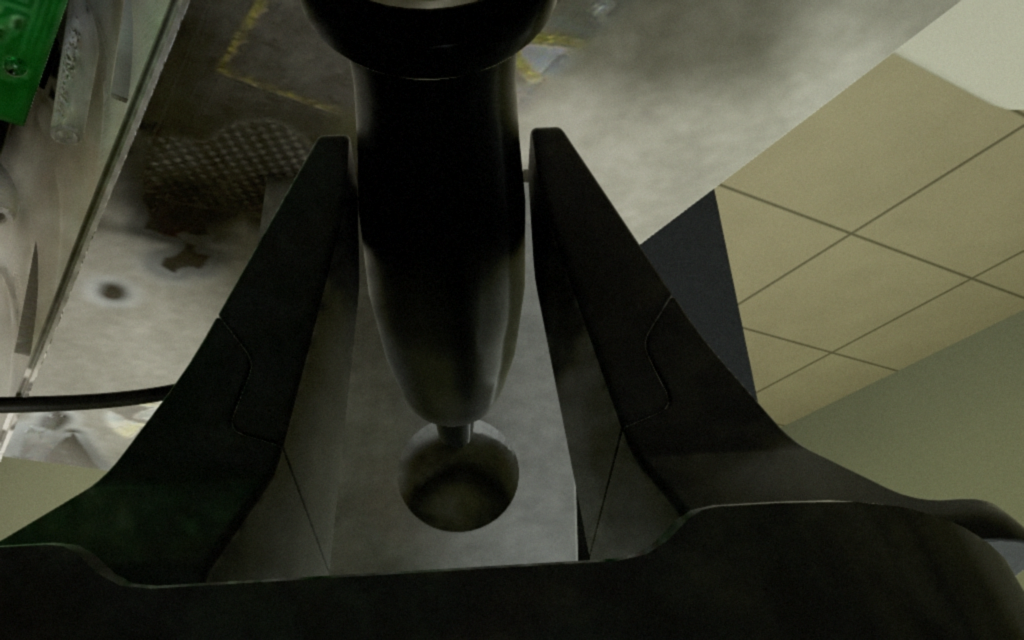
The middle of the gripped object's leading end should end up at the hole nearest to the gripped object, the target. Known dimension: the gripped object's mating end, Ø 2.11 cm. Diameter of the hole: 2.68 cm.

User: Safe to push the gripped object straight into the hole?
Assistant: Not yet. Shift the gripped object 2.1 mm to the near side. Then push it straight in.
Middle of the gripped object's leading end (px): (455, 431)
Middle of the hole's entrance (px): (458, 472)
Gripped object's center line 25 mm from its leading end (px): (452, 380)
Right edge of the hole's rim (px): (519, 470)
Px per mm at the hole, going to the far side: 4.3

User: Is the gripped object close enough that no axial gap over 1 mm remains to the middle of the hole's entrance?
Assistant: No
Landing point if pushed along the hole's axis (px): (456, 463)
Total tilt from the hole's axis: 0°
